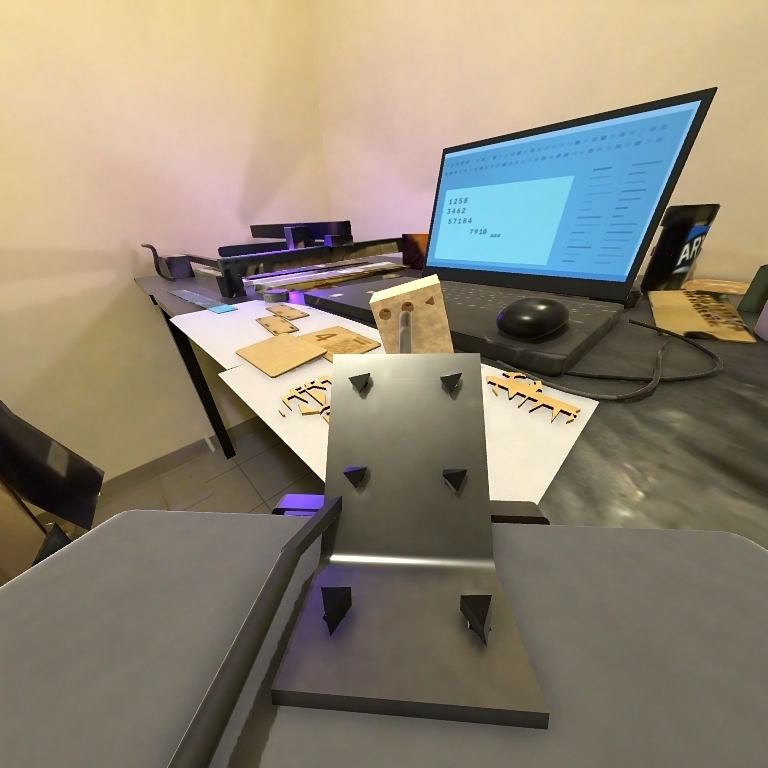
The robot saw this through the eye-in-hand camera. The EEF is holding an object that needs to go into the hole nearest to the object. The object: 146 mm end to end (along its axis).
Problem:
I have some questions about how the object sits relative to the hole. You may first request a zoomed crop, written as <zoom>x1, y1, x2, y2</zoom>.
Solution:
<zoom>360, 260, 460, 360</zoom>
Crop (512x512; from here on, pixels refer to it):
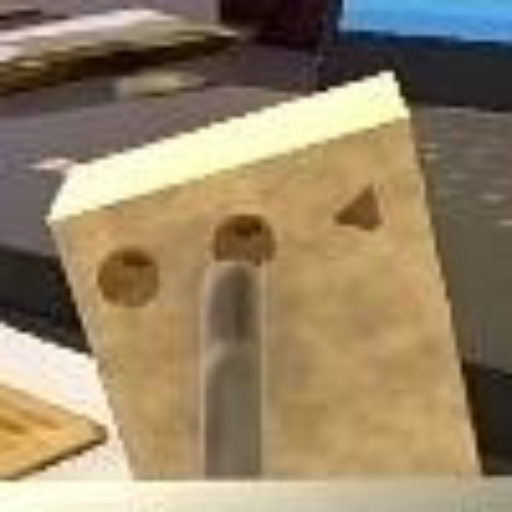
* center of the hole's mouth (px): [243, 246]
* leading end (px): [233, 280]
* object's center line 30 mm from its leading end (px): [233, 459]
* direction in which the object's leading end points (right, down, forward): [0.04, -0.86, 0.51]
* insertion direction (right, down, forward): [0.08, -0.51, 0.86]
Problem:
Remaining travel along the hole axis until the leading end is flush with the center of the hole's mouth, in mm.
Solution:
Unclear at this size: about 8 to 30 mm. A closer look would settle it.
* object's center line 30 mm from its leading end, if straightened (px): [229, 356]
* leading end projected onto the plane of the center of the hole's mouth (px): [234, 254]
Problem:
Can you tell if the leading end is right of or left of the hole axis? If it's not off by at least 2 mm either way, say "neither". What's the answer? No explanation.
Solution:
neither
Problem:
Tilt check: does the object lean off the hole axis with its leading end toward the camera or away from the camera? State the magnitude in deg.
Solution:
toward, 29 degrees
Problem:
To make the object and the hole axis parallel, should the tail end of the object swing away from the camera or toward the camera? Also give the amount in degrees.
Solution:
toward, 29 degrees
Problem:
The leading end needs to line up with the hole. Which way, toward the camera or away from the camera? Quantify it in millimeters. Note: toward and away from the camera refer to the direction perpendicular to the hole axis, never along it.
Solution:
toward, 1.1 mm
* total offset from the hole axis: 1.7 mm
